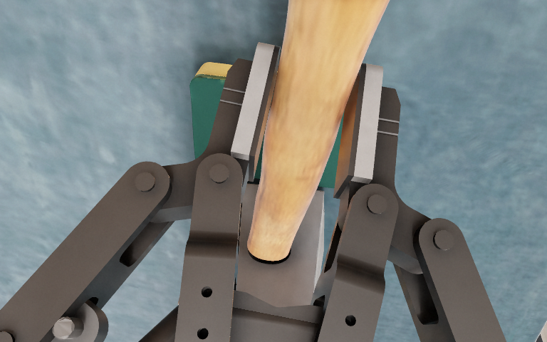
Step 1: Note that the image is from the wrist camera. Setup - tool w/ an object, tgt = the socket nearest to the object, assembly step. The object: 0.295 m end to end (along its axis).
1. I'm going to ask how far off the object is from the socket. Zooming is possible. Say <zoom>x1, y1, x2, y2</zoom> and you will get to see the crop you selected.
<zoom>210, 180, 310, 280</zoom>
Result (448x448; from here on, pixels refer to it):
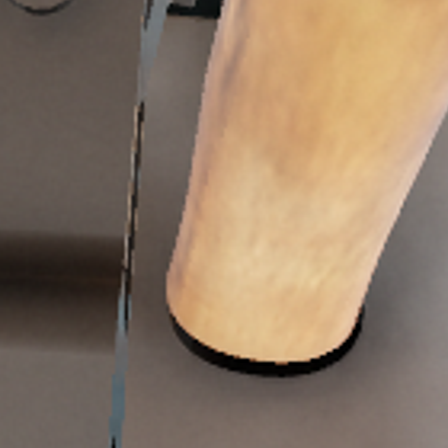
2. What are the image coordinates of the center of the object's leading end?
[262, 296]
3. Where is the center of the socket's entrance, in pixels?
[265, 306]
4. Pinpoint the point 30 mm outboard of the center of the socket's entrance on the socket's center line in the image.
[245, 243]
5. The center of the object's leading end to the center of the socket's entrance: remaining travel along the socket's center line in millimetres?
5.0 mm
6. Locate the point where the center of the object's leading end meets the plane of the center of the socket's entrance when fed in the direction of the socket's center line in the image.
[265, 306]
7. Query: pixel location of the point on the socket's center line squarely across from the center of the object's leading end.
[262, 296]
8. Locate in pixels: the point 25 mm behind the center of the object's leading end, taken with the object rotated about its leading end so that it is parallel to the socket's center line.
[245, 243]
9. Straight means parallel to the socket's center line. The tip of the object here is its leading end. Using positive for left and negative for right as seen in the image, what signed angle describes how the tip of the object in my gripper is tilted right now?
8°
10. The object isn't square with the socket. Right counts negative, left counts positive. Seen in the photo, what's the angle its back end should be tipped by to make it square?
8°
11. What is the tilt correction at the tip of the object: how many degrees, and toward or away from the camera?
5° toward the camera
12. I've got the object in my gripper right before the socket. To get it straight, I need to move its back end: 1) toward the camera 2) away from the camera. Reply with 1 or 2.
2
